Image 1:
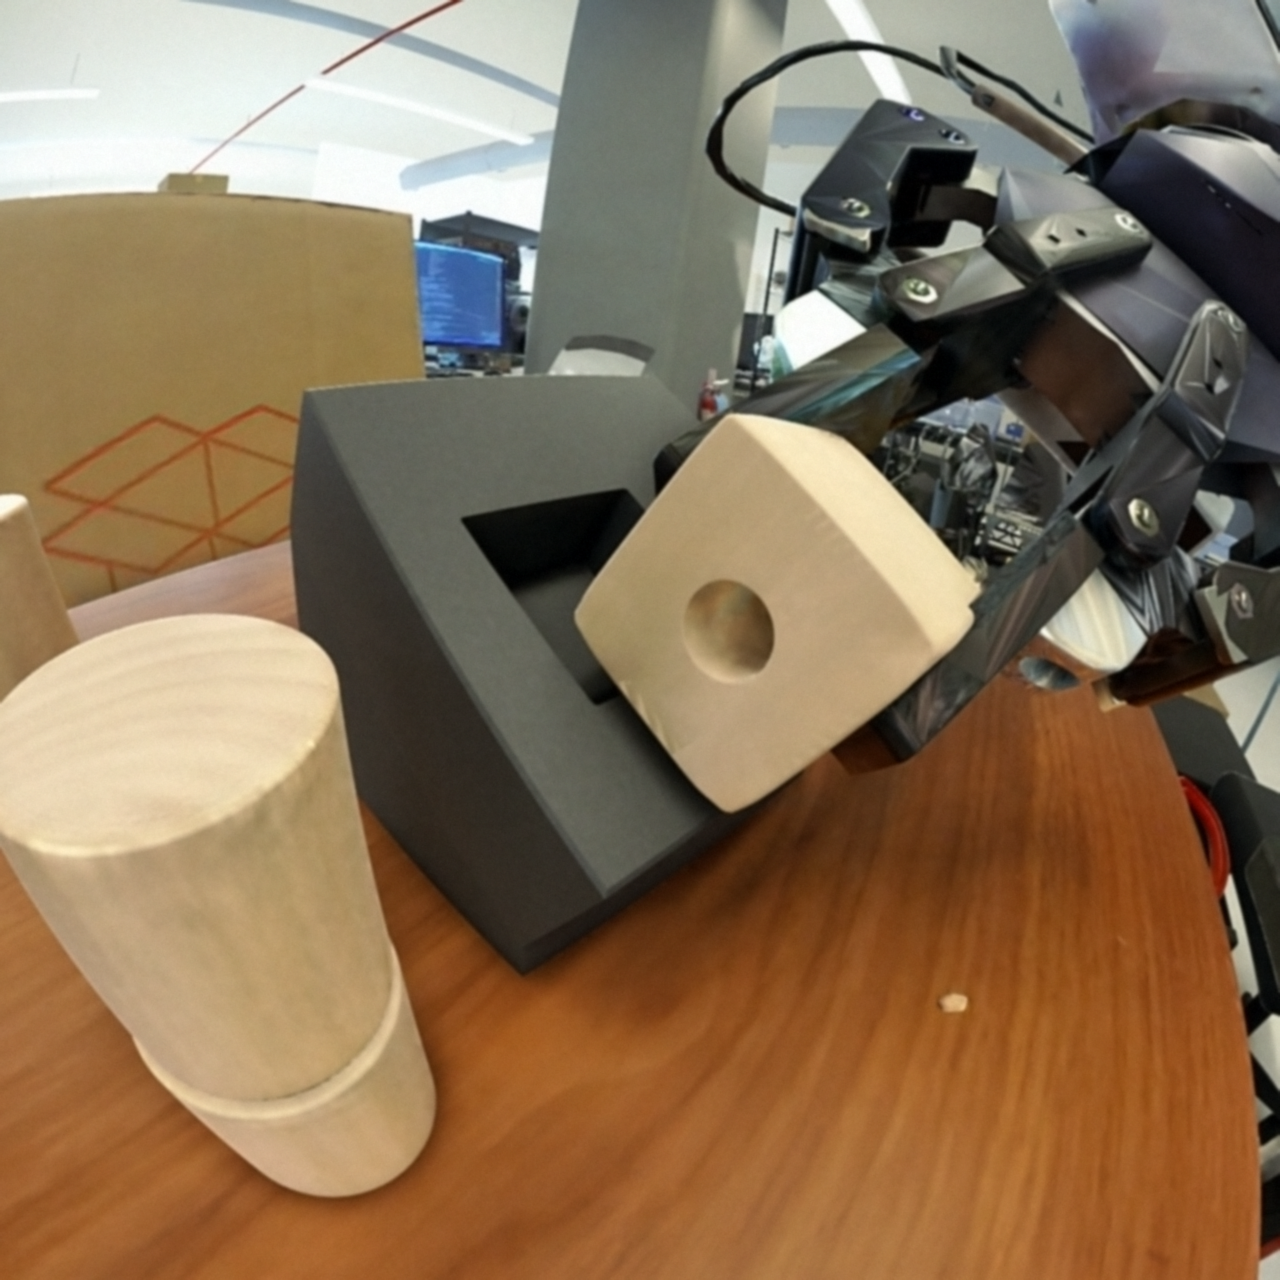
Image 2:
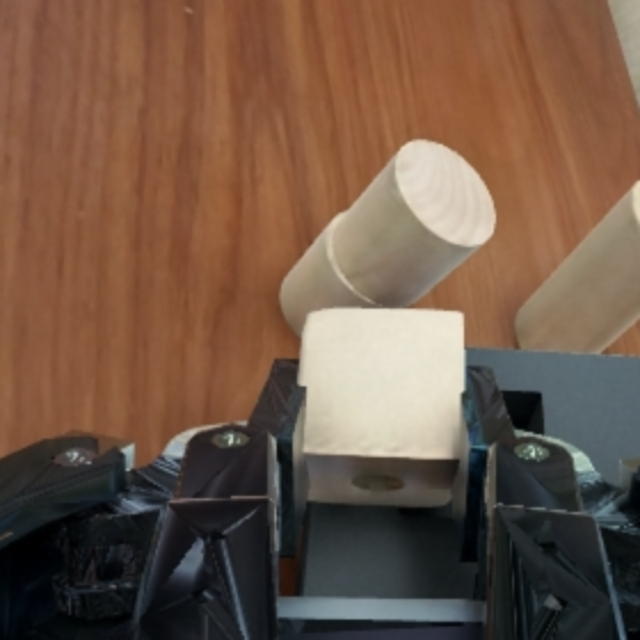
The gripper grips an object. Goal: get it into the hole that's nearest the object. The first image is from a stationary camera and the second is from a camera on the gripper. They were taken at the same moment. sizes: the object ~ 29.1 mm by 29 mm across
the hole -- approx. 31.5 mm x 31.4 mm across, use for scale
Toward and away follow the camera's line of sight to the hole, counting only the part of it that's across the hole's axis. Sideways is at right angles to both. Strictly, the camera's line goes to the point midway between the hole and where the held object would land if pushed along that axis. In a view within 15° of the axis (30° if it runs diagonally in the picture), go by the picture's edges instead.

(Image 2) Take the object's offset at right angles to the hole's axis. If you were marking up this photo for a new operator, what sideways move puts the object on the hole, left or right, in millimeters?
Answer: Right, 20 mm
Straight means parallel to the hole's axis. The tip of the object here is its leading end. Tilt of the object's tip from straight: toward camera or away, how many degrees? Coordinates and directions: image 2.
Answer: Away, 7°
